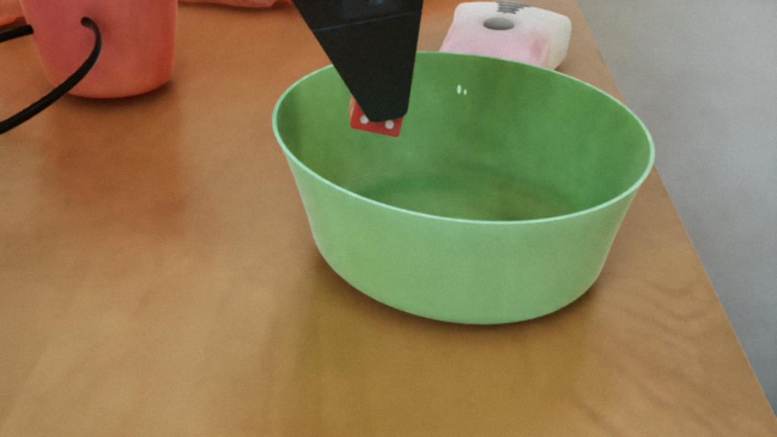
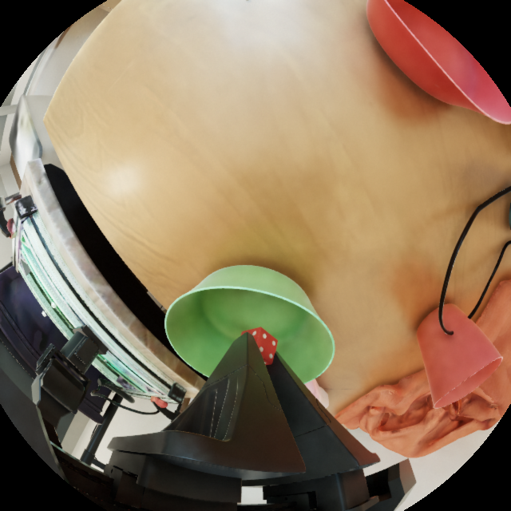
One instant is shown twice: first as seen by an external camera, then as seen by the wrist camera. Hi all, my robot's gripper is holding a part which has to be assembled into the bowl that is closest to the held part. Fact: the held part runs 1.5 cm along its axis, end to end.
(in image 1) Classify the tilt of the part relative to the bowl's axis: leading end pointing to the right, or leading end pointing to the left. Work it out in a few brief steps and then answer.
Leading end at [372, 123]
10 mm back along its center line: [380, 91]
If it were straight, that would be at [374, 91]
The difference has a component of 6.3 px to the right
At about 3.49 px/mm, that's 6.3 / 3.49 = 1.8 mm
Its tail end leans asin(1.8 / 10) = 10° that way, so its leading end points to the left
Final answer: Left
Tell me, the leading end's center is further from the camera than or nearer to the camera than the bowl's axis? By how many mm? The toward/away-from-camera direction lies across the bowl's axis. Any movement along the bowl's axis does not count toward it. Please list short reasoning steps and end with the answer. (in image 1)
Image 1: leading end at [372, 123], bowl at [461, 122]
Image 2: leading end at [260, 335], bowl at [245, 354]
Let g be the gap along the axis, d the offset away from image 1's camera, and s the offset to the right in image 1
s ≈ -27.0 mm
In image 1 it looks -3.1 mm out along the axis: 0.9 g + 0.42 d + 0.02 s = -3.1
In image 2 it looks 5.4 mm across the axis (right is positive): 0.66 d - 0.75 s = 5.4
Solving: g = 7.7 mm, d = -22.5 mm
Final answer: Nearer, 22.5 mm
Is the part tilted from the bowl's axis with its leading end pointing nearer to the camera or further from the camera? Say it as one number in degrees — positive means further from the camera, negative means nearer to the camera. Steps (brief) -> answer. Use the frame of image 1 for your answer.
Leading end at [372, 123]
10 mm back along its center line: [380, 91]
If it were straight, that would be at [374, 91]
The difference has a component of 1.1 px further from the camera
At about 1.43 px/mm, that's 1.1 / 1.43 = 0.8 mm
Its tail end leans asin(0.8 / 10) = 5° that way, so its leading end points nearer to the camera
Final answer: -5
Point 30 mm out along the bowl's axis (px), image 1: [472, 31]
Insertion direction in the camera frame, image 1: [-0.06, 0.85, 0.53]
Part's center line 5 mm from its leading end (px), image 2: [257, 343]
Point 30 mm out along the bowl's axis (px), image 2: [236, 393]
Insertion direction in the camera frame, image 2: [0.15, -0.47, 0.87]
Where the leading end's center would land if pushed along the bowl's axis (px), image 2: [261, 325]
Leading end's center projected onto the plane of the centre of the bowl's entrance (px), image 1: [371, 147]
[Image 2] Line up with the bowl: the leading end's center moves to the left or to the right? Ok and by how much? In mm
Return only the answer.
Left, 6.3 mm
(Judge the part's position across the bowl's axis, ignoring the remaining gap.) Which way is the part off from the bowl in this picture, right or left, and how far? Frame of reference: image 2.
Right, 6.3 mm
